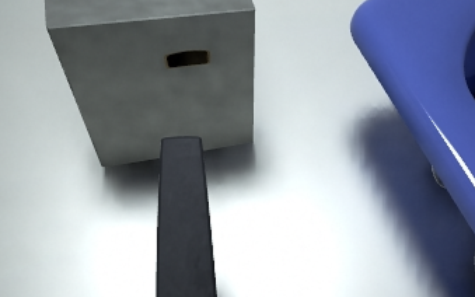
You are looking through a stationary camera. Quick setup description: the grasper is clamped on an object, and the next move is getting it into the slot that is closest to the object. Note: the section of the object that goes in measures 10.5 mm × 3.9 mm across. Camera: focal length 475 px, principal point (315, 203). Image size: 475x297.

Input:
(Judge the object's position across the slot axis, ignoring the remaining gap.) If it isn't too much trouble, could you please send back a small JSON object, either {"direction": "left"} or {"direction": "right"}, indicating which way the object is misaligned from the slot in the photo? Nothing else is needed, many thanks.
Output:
{"direction": "left"}

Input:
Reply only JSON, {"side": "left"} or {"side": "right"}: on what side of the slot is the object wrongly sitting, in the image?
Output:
{"side": "left"}

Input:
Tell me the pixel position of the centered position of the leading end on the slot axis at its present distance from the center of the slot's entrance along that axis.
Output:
(211, 142)

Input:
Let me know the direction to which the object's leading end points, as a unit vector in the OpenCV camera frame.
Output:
[-0.14, -0.91, 0.40]

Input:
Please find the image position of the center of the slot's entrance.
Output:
(187, 58)

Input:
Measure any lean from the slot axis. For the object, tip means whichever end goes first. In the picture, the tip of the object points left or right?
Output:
right

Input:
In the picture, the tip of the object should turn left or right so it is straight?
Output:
left

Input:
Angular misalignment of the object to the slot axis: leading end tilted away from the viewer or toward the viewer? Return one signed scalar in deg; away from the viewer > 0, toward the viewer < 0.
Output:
-9

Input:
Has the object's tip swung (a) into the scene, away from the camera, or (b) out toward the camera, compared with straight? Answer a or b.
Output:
b

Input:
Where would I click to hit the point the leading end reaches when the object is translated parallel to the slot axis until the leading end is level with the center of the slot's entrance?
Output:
(161, 51)

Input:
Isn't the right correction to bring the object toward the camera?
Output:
No

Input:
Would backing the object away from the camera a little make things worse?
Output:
No

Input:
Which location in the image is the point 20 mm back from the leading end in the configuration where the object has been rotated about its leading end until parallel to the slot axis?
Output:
(197, 203)

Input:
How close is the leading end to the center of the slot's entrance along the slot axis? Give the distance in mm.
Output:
32.8 mm

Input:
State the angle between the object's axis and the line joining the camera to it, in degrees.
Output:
58
